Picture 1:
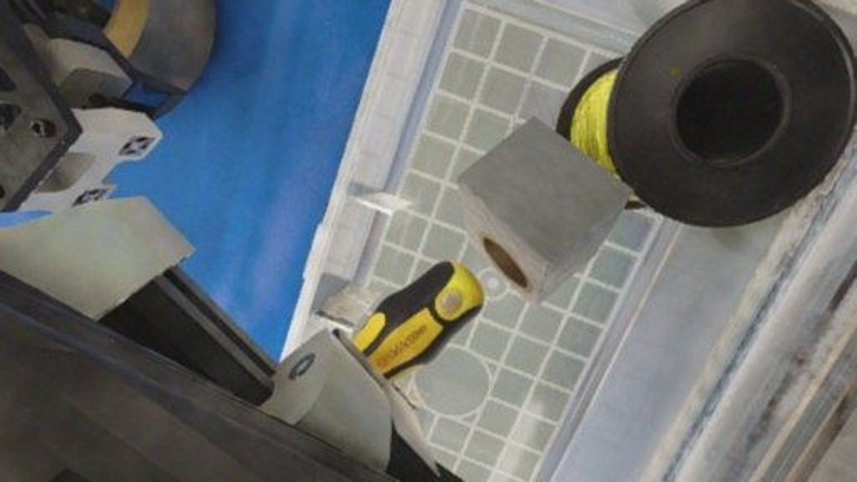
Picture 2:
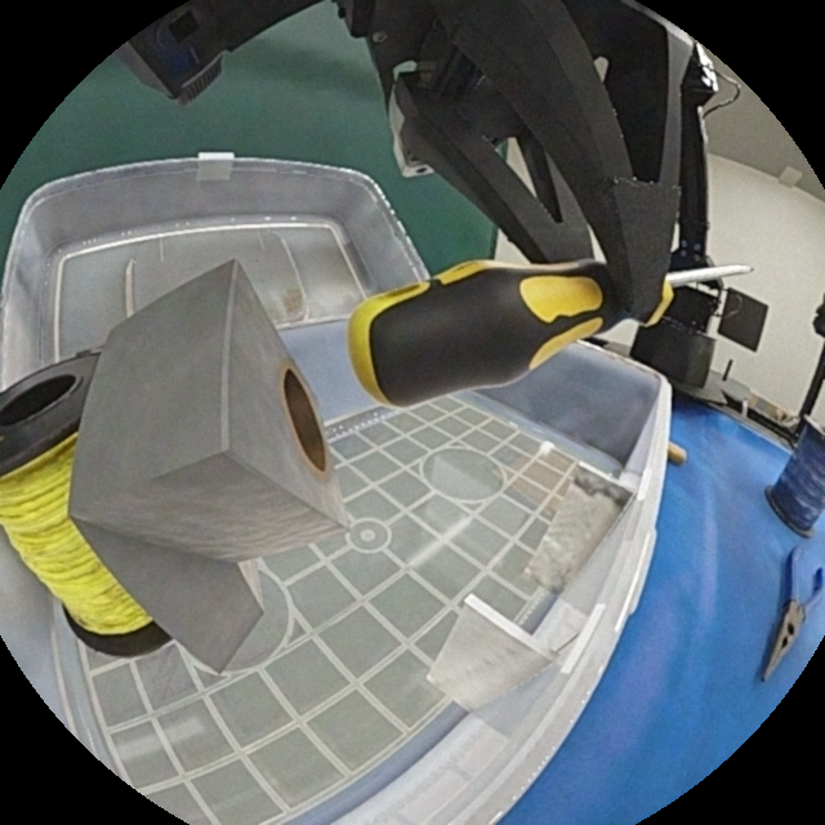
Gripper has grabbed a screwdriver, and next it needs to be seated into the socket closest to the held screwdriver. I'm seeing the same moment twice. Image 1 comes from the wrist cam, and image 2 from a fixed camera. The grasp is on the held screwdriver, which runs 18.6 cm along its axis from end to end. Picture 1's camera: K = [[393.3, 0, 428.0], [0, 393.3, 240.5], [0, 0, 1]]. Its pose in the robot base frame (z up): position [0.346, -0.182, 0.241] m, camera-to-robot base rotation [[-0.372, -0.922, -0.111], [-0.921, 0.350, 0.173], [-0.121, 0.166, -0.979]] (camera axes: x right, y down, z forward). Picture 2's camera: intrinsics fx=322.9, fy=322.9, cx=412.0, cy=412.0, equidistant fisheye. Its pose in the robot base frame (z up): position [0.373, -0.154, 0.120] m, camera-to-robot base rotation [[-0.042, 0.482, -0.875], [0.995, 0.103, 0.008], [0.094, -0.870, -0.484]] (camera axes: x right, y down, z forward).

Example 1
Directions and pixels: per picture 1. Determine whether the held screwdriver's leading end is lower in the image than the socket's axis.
no

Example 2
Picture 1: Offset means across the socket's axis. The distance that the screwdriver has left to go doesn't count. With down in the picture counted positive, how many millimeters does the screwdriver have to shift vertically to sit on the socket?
4 mm

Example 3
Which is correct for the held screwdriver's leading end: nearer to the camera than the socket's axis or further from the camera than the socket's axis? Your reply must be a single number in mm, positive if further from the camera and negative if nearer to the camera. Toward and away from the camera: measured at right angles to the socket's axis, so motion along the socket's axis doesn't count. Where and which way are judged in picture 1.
-14

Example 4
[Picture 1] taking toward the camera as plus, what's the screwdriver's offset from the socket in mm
+14 mm

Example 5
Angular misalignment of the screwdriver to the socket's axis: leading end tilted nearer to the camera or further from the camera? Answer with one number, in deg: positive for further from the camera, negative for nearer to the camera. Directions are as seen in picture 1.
-0.2
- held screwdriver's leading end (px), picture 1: (473, 275)
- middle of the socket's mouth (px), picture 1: (504, 262)
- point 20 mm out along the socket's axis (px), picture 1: (467, 293)
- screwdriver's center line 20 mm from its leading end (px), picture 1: (432, 309)
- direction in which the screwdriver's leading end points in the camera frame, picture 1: [0.77, -0.62, 0.13]
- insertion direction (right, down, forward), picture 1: [0.77, -0.62, 0.14]
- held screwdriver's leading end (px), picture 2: (351, 364)
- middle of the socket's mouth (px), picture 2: (306, 419)
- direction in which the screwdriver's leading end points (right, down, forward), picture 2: [-0.94, 0.32, -0.09]
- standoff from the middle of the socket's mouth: 16 mm
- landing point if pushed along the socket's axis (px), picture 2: (282, 389)
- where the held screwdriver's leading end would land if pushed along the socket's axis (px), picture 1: (504, 249)

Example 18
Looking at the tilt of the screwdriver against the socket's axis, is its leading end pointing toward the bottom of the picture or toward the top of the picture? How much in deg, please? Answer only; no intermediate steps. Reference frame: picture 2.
0.4° up

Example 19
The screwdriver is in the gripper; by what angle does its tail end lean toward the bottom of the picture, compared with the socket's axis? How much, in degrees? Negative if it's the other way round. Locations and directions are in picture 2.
+0.4
